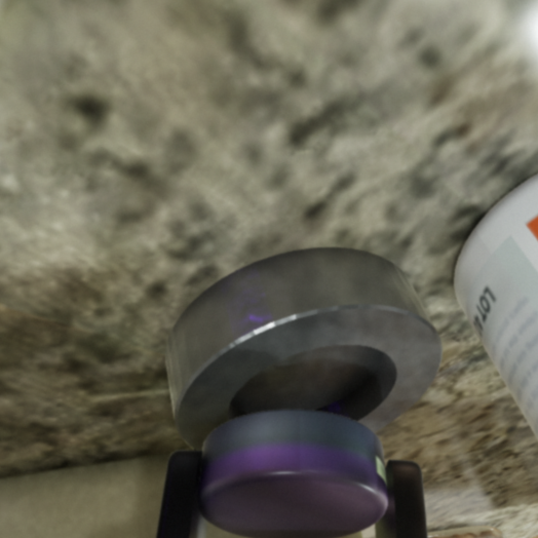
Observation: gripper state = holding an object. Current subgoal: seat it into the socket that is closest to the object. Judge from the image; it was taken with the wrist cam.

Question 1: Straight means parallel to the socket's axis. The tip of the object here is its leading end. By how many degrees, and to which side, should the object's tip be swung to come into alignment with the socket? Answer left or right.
15 degrees, left
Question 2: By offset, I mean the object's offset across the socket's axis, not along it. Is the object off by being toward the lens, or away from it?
Toward the lens, 1.4 mm.
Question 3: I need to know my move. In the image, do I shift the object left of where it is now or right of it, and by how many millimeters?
Right of it, 8.2 mm
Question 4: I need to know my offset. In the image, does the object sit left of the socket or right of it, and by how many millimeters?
Left of it, 8.2 mm
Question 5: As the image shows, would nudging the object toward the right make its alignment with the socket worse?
No
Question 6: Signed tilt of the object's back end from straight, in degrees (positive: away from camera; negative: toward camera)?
-3°
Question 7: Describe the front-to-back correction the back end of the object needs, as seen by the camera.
Leaning away from the camera
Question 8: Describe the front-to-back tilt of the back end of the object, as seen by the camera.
Leaning toward the camera
